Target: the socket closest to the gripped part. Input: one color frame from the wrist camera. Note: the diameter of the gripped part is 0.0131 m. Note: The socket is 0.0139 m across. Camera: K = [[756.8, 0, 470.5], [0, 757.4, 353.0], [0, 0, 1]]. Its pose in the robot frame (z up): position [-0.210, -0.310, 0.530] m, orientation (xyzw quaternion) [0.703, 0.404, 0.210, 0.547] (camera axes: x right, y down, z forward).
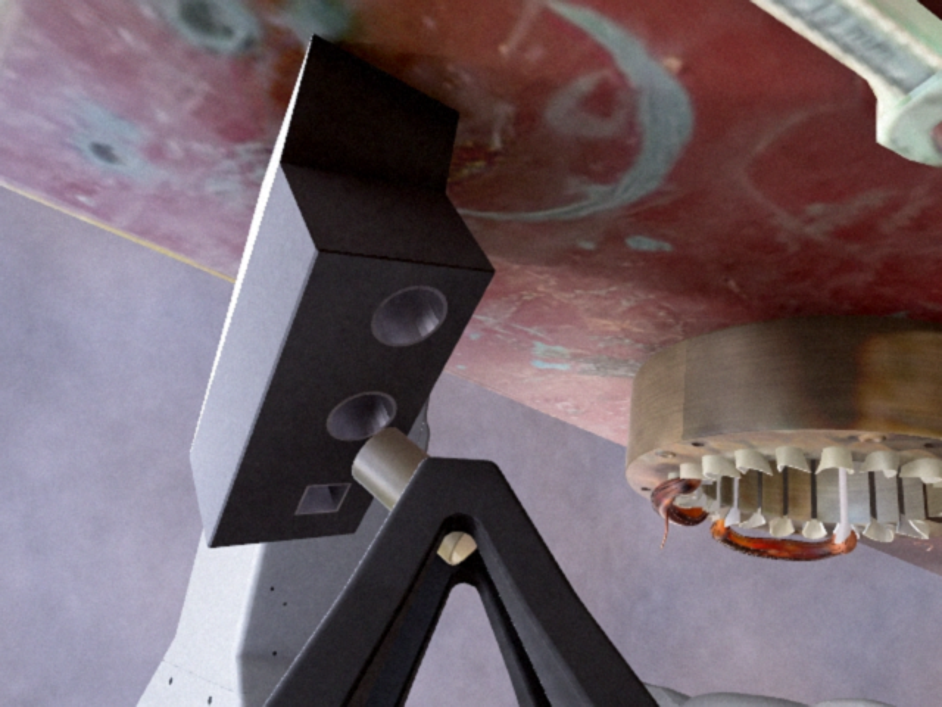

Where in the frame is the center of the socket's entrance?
[362, 416]

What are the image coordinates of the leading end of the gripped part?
[375, 453]

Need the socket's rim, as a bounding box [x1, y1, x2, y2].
[330, 394, 393, 438]

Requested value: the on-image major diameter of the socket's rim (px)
65 px

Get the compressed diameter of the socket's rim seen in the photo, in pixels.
39 px

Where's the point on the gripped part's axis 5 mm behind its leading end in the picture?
[392, 467]

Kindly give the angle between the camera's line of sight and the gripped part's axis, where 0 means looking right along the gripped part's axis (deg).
64°

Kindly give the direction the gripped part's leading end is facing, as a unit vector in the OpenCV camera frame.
[-0.73, -0.53, 0.42]

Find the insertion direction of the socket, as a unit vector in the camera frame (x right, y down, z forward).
[-0.38, -0.69, 0.62]

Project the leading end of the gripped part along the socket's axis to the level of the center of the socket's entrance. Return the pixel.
[359, 411]

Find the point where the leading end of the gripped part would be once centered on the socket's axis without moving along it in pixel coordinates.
[378, 458]

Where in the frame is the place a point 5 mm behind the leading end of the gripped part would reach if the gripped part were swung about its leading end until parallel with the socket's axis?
[383, 472]

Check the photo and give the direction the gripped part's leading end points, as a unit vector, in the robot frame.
[-0.30, -0.80, -0.53]

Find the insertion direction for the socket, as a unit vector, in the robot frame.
[0.00, -0.62, -0.78]

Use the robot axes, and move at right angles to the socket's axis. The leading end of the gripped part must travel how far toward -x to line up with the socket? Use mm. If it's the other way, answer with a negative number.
-1.9

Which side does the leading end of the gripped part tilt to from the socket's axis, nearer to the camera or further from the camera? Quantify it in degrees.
Nearer, 6°

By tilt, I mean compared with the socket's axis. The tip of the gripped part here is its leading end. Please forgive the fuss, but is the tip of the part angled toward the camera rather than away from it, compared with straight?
Yes

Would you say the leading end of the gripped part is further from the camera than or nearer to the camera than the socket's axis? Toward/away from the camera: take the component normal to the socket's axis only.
Nearer

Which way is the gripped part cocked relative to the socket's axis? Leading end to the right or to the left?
Left

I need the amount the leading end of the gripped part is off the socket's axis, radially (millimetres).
2.1 mm
